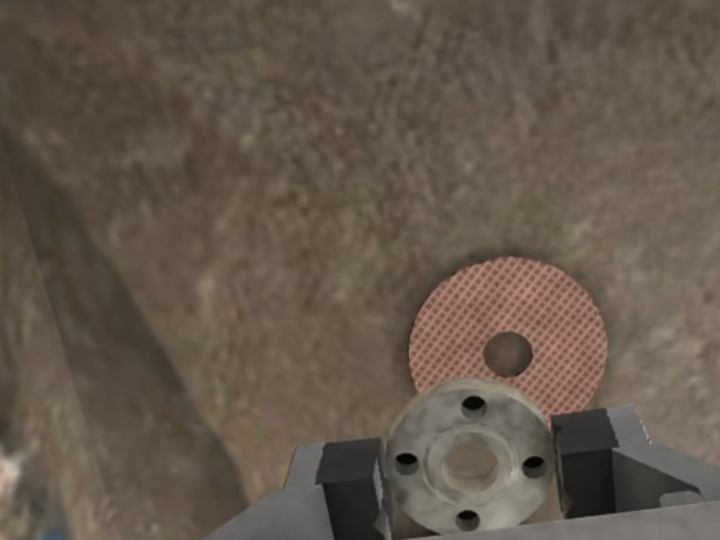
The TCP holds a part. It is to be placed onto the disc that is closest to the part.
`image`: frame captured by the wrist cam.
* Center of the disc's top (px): [507, 354]
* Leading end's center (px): [469, 452]
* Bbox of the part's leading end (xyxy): [386, 376, 552, 522]
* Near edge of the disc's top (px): [496, 258]
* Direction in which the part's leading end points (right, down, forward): [-0.05, -0.39, 0.92]
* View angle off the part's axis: 28 deg
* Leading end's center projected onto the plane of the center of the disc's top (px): [457, 260]

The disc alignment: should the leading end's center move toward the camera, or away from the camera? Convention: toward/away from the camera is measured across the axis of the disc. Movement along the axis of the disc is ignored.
Away

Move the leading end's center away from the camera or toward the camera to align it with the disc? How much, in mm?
Away, 32.9 mm

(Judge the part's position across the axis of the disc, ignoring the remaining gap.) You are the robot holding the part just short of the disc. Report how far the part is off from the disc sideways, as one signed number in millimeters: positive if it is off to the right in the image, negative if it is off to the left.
-11.7 mm

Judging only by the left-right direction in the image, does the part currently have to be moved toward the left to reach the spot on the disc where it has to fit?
No
